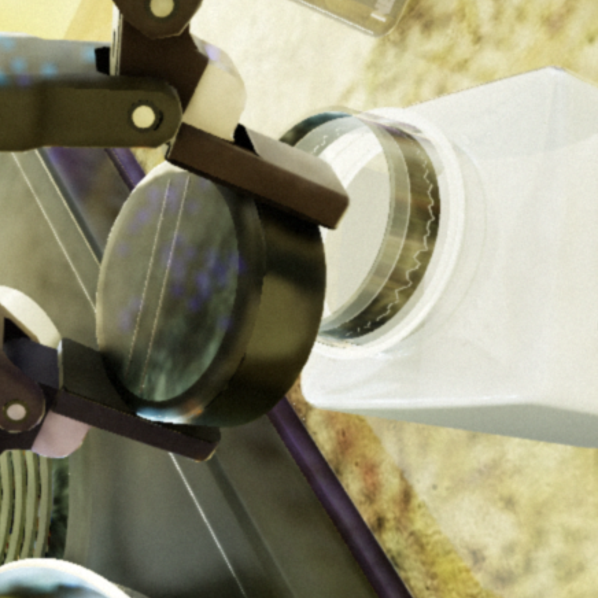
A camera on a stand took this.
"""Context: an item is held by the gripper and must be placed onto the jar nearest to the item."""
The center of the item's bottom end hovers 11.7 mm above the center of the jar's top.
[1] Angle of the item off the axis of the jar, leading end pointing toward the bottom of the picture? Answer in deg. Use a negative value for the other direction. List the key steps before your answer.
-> Leading end at (237, 300)
10 mm back along its center line: (201, 294)
If it were straight, that would be at (201, 293)
The difference has a component of 1.1 px toward the bottom of the picture
At about 4.84 px/mm, that's 1.1 / 4.84 = 0.2 mm
Its back end leans asin(0.2 / 10) = 1° that way, so its leading end points toward the top of the picture
So: -1
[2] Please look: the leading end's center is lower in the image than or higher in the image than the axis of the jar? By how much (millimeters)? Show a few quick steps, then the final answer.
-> Leading end at (237, 300), jar at (308, 220)
Gap along the axis ≈ 11.7 mm
Pushed straight on, it lands at (277, 309)
Its miss has a component of 93.7 px toward the bottom of the picture
Scale that way ≈ 4.69 px/mm
Offset = 93.7 / 4.69 = 20.0 mm
So: Lower, 20.0 mm
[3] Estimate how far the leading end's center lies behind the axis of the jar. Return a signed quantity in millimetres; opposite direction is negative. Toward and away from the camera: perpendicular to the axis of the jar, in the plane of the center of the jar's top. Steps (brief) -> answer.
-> Leading end at (237, 300), jar at (308, 220)
Gap along the axis ≈ 11.7 mm
Pushed straight on, it lands at (277, 309)
Its miss has a component of 6.7 px away from the viewer
Scale that way ≈ 3.08 px/mm
Offset = 6.7 / 3.08 = 2.2 mm
So: +2.2
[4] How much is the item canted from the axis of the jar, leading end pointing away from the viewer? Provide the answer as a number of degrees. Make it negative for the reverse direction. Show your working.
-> If it were straight, the item would be seen about 50° from end-on
It's seen about 51° from end-on
Its back end leans 51 - 50 = 1° away from the viewer, so its leading end points toward the viewer
So: -1
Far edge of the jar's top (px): (238, 206)
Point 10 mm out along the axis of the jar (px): (274, 210)
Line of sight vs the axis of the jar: 48°
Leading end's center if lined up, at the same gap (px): (268, 209)
